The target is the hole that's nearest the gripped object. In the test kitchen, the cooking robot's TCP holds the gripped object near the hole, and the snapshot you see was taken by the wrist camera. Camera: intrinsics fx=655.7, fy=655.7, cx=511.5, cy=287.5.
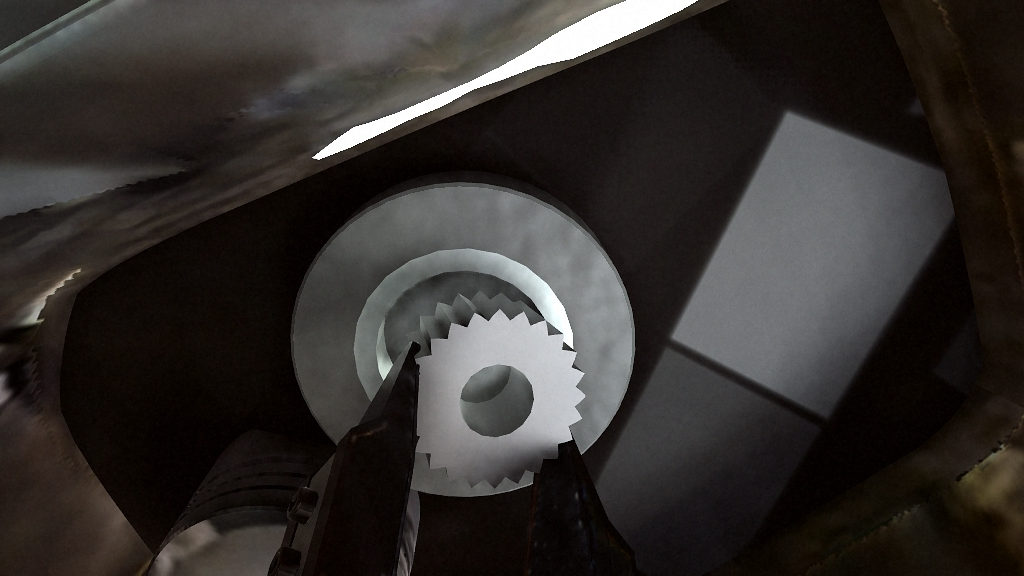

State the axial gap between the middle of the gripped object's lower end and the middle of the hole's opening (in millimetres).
7 mm

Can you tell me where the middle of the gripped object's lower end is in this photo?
[478, 371]

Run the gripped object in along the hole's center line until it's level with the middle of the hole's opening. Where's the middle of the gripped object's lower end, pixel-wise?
[478, 358]

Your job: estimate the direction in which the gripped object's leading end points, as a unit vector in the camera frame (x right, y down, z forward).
[-0.24, -0.18, 0.95]

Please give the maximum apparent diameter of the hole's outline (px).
176 px

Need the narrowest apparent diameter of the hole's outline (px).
159 px

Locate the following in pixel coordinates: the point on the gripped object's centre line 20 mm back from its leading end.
[496, 400]

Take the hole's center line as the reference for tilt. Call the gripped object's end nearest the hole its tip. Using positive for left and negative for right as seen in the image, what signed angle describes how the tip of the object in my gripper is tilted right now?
11°

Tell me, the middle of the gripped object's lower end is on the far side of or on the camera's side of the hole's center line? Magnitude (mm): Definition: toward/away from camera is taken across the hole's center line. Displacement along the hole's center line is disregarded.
far side, 1 mm

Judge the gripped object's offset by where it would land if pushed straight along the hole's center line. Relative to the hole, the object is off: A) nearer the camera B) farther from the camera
B

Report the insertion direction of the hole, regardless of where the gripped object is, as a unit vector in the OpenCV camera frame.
[-0.03, -0.33, 0.94]

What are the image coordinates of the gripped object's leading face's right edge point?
[556, 370]

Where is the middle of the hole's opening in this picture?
[464, 354]

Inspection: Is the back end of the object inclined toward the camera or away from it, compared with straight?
The back end is inclined 9° toward the camera.

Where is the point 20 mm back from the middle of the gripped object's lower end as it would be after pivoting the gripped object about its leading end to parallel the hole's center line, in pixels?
[476, 414]
